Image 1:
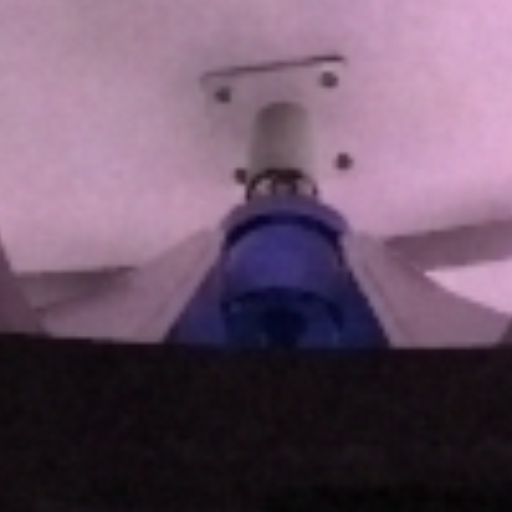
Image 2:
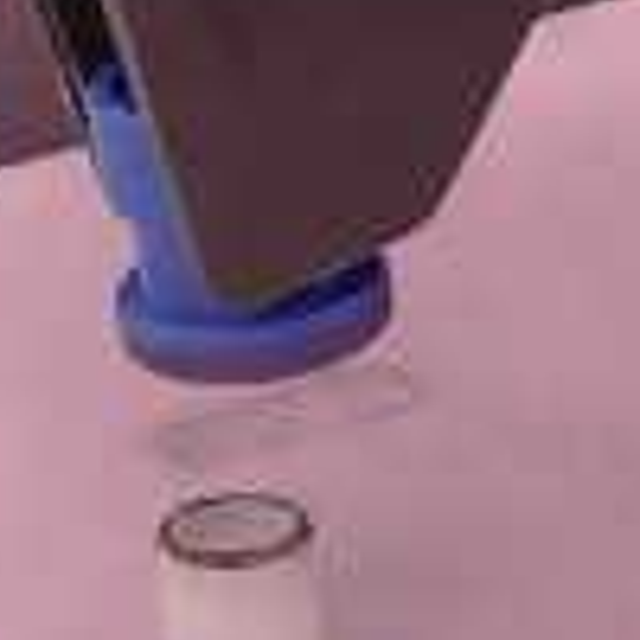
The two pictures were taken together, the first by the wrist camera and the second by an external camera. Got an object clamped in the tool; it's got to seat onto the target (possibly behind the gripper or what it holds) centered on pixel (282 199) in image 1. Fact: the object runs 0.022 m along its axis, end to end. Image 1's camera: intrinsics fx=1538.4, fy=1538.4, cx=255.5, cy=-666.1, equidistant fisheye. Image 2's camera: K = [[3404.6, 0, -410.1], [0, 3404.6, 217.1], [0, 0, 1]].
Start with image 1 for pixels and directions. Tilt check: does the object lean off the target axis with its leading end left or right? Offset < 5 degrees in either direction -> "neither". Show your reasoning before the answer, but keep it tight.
Leading end at (284, 241)
10 mm back along its center line: (281, 303)
If it were straight, that would be at (282, 298)
The difference has a component of 0.8 px left
At about 10.18 px/mm, that's 0.8 / 10.18 = 0.1 mm
Its tail end leans asin(0.1 / 10) = 1° that way, so its leading end points right
Answer: neither

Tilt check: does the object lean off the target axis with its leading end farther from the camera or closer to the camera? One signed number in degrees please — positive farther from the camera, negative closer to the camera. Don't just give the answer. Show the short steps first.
If it were straight, the object would be seen about 37° from end-on
It's seen about 41° from end-on
Its tail end leans 41 - 37 = 4° farther from the camera, so its leading end points closer to the camera
Answer: -4

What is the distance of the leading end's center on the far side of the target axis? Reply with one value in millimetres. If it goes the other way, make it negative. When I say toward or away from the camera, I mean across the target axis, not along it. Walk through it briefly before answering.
Image 1: leading end at (284, 241), target at (282, 199)
Image 2: leading end at (258, 331), target at (233, 525)
Let g be the gap along the axis, d the offset away from image 1's camera, and s the offset to the right in image 1
s ≈ 0.2 mm
In image 1 it looks 4.6 mm out along the axis: 0.58 g + 0.81 d = 4.6
In image 2 it looks 10.1 mm out along the axis: 0.9 g - 0.14 d - 0.42 s = 10.1
Solving: g = 11.0 mm, d = -2.2 mm
Answer: -2.2
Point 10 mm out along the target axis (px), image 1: (281, 251)
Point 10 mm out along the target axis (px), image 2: (217, 356)
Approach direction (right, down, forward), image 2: [0.15, 0.93, 0.34]
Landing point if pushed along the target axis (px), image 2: (274, 517)
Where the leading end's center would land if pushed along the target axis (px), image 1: (285, 183)

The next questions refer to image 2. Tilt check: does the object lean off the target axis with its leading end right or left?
Right

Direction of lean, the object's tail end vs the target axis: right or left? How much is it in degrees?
4 degrees left
